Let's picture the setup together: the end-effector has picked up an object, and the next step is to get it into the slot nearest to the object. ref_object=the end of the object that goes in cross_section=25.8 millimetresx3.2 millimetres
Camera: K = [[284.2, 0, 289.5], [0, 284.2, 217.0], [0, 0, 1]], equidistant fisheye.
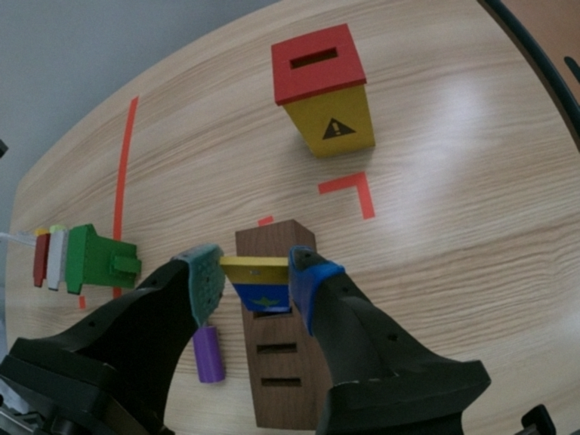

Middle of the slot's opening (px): (271, 313)
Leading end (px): (268, 309)
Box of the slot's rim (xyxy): [252, 306, 292, 319]
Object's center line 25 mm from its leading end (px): (265, 298)
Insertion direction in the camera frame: [0.35, 0.24, 0.91]
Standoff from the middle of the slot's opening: 12.9 mm
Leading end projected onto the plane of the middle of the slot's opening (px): (276, 308)
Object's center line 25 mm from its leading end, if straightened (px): (249, 311)

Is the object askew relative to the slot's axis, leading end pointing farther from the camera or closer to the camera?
Farther

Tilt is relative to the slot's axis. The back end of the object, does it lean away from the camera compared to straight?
No

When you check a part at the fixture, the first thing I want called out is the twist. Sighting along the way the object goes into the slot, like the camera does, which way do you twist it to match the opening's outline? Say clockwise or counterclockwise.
counterclockwise

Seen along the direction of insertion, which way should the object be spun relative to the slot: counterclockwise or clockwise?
It should be spun counterclockwise.

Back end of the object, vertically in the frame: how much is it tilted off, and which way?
13.6°, up

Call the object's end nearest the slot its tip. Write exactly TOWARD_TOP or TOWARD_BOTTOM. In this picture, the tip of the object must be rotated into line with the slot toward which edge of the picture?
TOWARD_TOP

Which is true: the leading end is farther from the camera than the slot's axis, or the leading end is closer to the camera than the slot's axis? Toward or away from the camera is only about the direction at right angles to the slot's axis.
Closer
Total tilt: 26.0°
